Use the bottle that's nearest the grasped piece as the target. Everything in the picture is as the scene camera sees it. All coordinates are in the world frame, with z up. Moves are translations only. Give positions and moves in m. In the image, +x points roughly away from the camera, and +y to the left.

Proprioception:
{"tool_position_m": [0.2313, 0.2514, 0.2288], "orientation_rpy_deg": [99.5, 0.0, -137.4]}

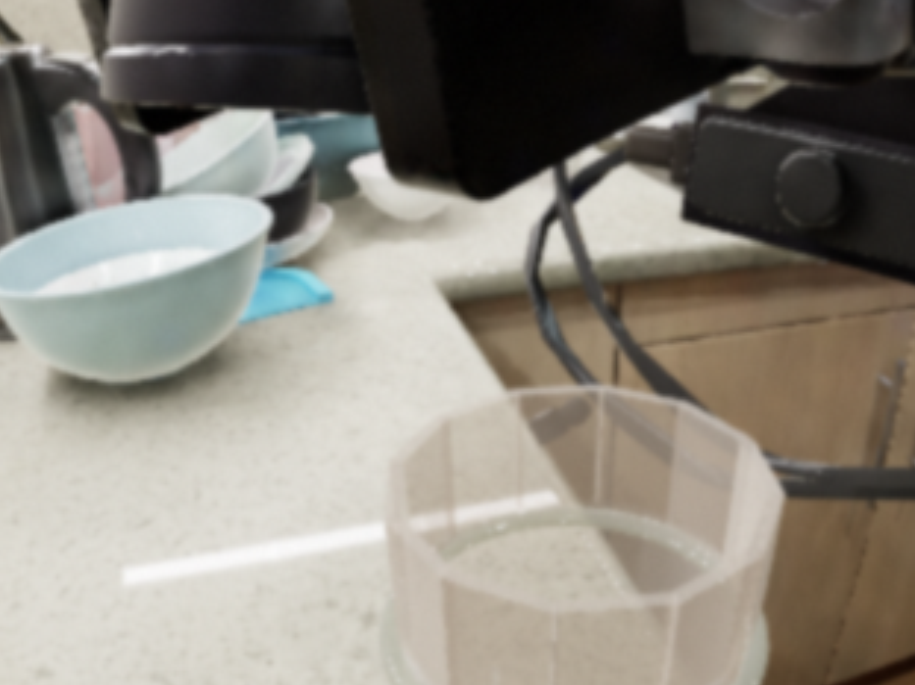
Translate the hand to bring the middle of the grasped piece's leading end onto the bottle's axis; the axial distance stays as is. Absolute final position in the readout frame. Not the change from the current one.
[0.2212, 0.2323, 0.2288]

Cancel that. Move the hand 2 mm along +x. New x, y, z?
[0.2333, 0.2514, 0.2288]
